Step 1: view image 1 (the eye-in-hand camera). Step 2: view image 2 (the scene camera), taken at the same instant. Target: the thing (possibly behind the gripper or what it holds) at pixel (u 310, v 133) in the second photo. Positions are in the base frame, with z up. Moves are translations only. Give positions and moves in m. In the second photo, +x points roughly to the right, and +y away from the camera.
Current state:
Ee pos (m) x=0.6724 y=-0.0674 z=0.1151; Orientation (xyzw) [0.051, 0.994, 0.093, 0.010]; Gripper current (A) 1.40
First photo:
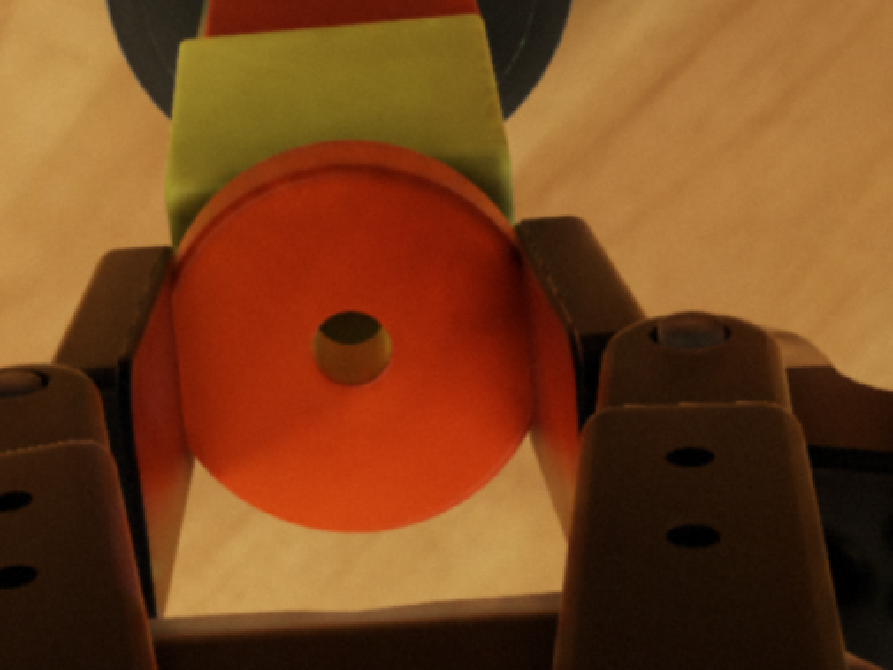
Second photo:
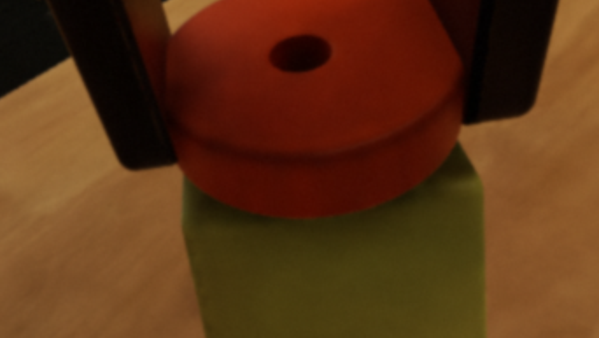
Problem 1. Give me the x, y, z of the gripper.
x=0.6724 y=-0.0674 z=0.1151
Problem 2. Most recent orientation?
[0.051, 0.994, 0.093, 0.010]
